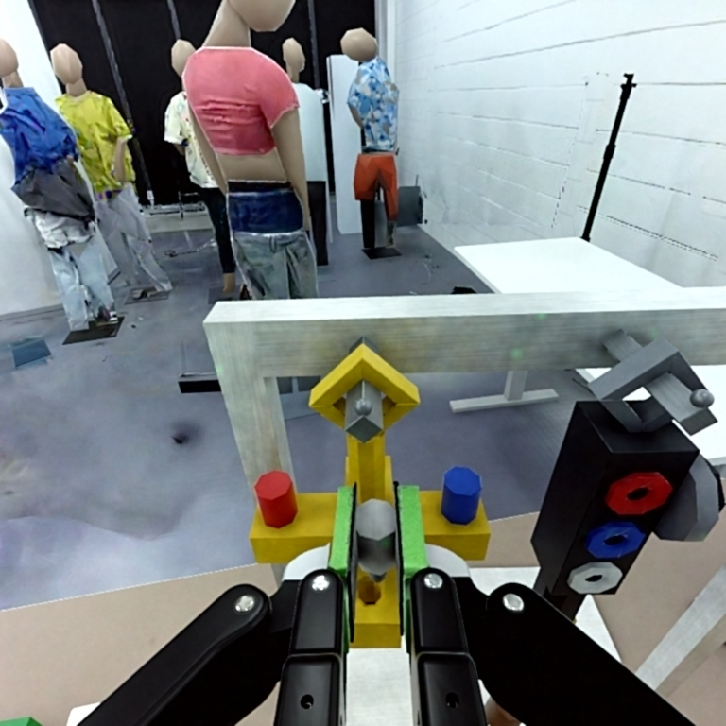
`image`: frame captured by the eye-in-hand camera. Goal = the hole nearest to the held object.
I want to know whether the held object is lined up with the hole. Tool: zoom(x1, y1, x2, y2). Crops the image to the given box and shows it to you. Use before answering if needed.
zoom(300, 530, 410, 640)
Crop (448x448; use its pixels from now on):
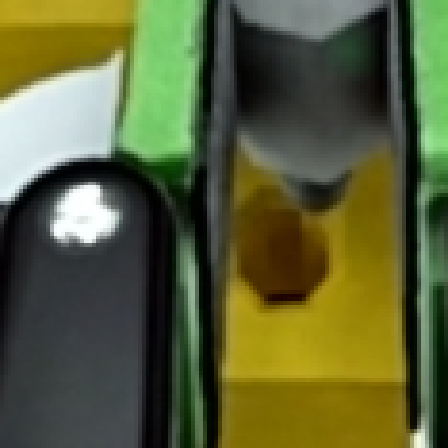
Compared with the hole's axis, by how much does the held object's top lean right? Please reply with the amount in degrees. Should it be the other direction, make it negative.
-1
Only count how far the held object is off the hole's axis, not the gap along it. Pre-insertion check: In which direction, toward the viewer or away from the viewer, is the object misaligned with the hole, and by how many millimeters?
Away from the viewer, 2.7 mm
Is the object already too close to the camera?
No
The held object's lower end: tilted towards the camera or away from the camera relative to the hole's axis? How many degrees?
1 degree towards
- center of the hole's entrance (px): (283, 247)
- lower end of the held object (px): (316, 199)
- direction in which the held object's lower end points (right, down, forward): [0.04, 0.84, 0.53]
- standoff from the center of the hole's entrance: 3.3 mm
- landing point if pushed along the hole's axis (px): (316, 218)
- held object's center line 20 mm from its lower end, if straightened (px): (313, 79)
